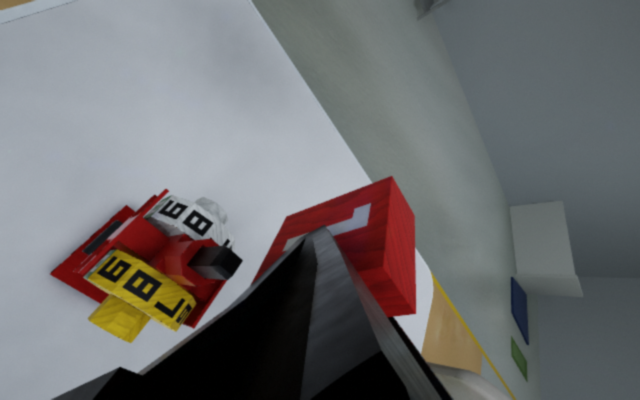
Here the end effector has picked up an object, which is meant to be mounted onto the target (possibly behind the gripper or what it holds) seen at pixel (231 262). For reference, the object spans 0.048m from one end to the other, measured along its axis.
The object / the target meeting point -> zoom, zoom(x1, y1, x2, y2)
zoom(200, 120, 420, 340)
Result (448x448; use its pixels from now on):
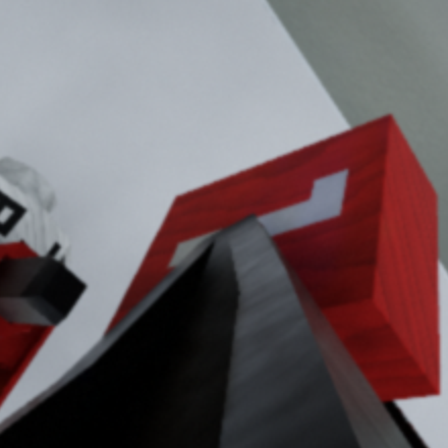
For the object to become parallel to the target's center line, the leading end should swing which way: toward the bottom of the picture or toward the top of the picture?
up
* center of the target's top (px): (64, 290)
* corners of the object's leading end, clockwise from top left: (175, 195), (226, 257), (162, 429), (88, 361)
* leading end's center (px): (169, 300)
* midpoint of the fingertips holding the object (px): (273, 266)
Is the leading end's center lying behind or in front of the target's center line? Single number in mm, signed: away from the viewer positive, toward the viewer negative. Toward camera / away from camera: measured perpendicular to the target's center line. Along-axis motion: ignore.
1.0
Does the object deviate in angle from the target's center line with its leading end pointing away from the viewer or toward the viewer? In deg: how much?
10° toward
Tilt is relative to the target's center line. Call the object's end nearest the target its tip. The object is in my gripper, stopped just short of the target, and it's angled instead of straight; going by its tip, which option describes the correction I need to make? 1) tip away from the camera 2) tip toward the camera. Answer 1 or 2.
1
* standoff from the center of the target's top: 37.6 mm
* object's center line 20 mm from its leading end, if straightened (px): (245, 301)
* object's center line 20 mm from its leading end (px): (256, 276)
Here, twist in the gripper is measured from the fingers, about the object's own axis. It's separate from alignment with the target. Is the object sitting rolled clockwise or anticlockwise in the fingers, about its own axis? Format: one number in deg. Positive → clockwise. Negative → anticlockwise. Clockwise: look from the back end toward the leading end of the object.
-1
